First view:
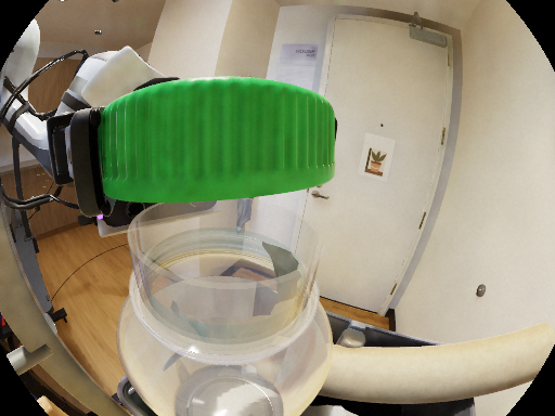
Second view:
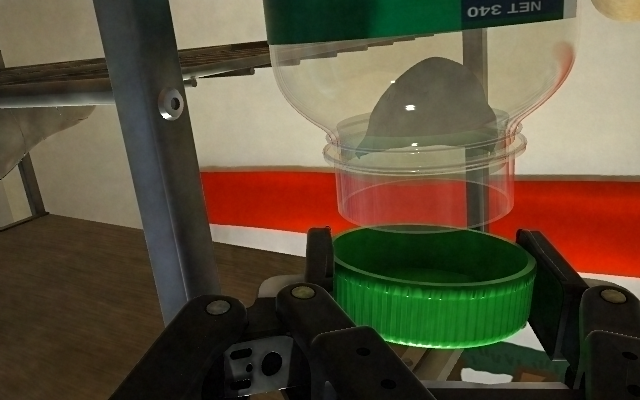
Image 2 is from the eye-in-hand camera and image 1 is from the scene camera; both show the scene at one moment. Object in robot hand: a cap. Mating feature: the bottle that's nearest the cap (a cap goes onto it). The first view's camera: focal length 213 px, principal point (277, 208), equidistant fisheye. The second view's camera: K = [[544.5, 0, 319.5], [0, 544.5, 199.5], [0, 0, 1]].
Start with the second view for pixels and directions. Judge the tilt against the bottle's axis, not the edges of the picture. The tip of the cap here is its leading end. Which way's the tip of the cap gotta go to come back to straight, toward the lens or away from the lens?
Toward
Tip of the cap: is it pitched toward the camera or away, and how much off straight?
Away, 7°
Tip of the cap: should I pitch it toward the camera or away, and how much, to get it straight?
Toward, 7°
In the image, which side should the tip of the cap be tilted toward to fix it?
Left
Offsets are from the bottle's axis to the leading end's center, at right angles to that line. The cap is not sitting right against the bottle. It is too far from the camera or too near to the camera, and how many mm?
Too near to the camera, by 6.7 mm.
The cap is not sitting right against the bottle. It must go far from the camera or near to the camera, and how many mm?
Far from the camera, by 6.7 mm.
